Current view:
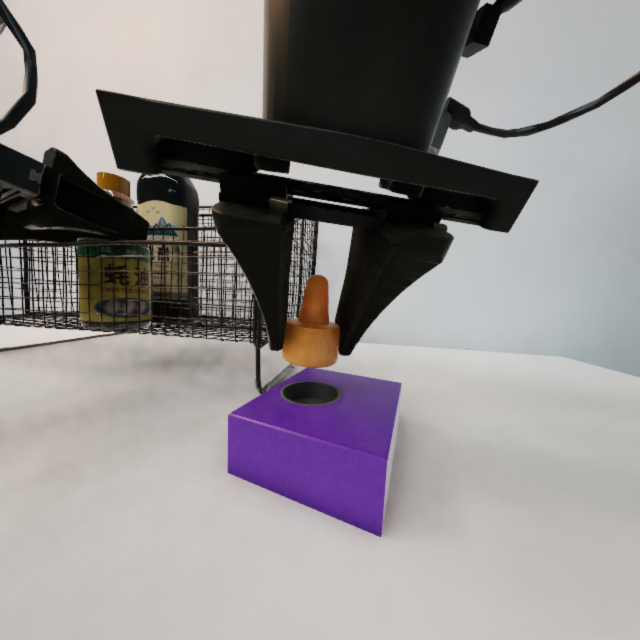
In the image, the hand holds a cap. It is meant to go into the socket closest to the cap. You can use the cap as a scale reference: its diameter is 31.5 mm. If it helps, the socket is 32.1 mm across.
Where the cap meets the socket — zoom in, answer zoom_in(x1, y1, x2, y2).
zoom_in(210, 210, 450, 450)
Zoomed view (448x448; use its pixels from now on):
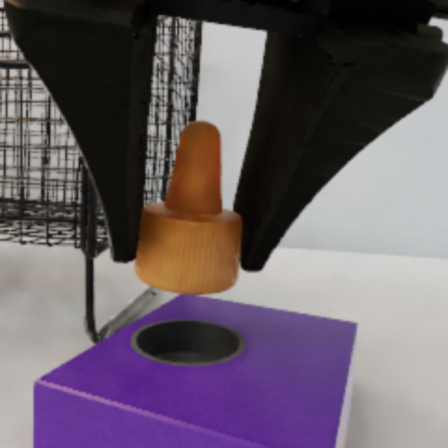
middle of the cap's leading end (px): (185, 274)
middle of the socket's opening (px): (188, 339)
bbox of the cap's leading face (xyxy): [133, 258, 237, 295]
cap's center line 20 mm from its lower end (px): (192, 210)
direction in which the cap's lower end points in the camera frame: [-0.11, 0.98, 0.18]
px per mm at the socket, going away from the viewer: 1.3
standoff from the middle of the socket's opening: 20.9 mm
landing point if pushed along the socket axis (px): (183, 341)
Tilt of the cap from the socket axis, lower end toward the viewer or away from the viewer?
away
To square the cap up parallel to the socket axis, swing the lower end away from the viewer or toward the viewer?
toward
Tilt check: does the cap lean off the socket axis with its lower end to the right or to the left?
left
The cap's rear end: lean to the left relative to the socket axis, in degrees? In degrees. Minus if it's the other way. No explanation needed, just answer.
-4
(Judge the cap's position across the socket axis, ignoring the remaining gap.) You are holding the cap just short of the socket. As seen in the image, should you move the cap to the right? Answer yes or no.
Yes
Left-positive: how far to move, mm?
-1.6 mm
